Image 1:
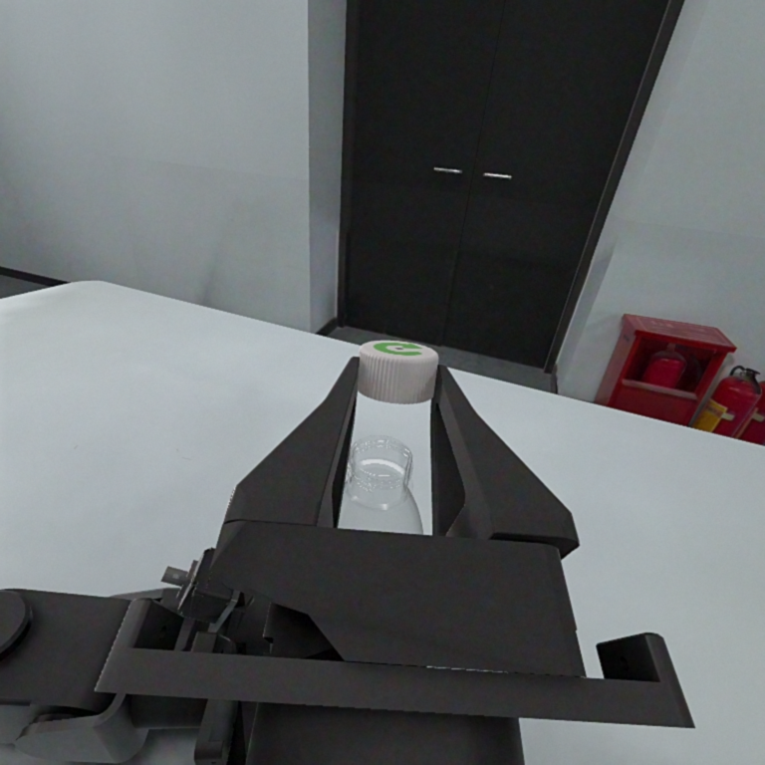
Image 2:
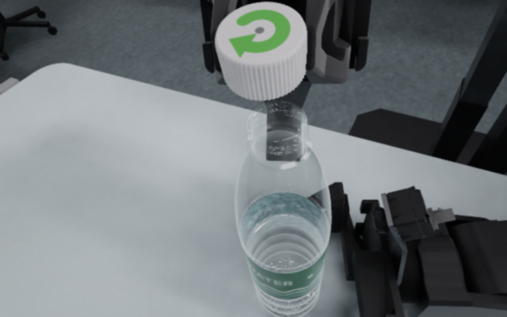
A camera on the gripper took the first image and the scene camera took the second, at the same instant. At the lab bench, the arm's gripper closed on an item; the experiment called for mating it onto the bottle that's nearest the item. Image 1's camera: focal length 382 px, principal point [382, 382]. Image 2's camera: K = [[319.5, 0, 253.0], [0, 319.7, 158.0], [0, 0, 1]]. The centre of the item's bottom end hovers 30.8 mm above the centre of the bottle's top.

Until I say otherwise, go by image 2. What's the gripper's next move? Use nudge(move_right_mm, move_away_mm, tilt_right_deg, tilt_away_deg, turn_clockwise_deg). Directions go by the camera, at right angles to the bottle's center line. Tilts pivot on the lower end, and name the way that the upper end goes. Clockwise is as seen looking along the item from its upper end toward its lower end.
nudge(3.4, 3.8, 2, 12, 0)
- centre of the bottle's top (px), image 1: [380, 454]
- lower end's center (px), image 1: [394, 389]
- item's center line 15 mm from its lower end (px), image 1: [398, 353]
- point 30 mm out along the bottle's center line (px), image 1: [387, 396]
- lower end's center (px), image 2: [264, 67]
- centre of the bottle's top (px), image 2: [276, 119]
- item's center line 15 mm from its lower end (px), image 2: [260, 35]
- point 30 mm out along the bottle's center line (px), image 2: [273, 62]
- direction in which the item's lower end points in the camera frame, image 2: [0.13, 0.46, 0.88]
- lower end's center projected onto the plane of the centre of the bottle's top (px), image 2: [269, 126]
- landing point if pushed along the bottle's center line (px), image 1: [387, 448]
